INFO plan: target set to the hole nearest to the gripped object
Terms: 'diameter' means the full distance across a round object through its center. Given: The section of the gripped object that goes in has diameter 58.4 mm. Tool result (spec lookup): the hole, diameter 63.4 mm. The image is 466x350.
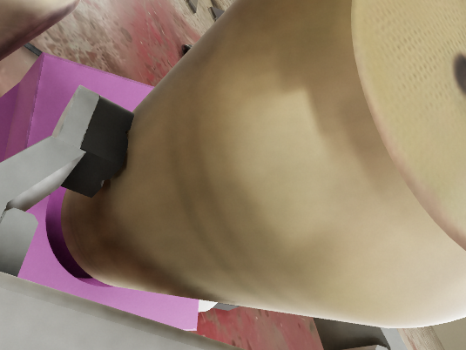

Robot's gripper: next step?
Tilt the gripped object's tail end 8° toward the bottom of the picture and 4° to the far side, pivoting on its leading end. Move the gripped object 3.7 mm to the far side. Then push it straight in.
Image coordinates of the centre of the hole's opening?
[115, 216]
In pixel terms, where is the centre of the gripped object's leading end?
[130, 215]
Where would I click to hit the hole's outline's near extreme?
[45, 214]
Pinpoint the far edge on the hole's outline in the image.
[174, 218]
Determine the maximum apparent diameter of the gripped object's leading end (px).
137 px
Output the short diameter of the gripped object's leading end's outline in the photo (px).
129 px
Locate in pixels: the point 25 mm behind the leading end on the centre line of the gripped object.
[155, 206]
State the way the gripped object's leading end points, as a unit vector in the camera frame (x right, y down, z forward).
[-0.48, 0.28, 0.83]
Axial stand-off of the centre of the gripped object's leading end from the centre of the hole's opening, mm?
23.7 mm
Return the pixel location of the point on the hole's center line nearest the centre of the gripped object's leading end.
[138, 216]
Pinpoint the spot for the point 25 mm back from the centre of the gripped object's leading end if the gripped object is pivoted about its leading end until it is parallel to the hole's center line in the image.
[160, 216]
